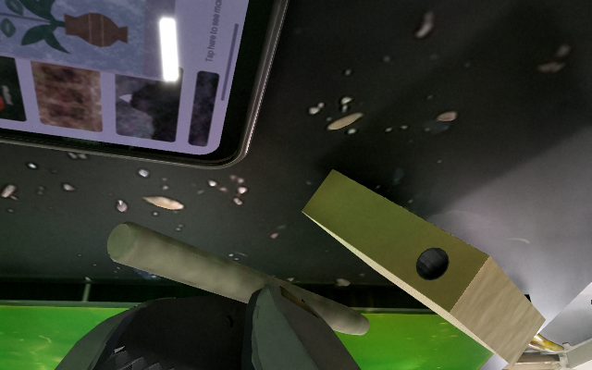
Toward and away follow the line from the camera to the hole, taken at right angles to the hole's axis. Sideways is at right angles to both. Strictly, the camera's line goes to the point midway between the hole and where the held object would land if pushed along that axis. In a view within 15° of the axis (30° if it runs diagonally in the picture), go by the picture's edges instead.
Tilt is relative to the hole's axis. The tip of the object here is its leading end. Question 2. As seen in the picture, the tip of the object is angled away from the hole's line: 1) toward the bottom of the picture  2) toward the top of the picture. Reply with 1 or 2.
2

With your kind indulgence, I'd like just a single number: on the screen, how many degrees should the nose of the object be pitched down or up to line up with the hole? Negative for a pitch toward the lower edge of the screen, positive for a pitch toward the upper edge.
-6°

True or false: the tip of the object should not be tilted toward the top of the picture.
True

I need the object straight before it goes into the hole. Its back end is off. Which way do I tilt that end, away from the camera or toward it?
Away from the camera.

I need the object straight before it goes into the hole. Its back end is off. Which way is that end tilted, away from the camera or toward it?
Toward the camera.

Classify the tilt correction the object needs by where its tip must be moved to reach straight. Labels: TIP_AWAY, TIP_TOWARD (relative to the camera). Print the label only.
TIP_TOWARD

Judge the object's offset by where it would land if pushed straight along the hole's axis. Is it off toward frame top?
No

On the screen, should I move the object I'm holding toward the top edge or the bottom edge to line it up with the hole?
top
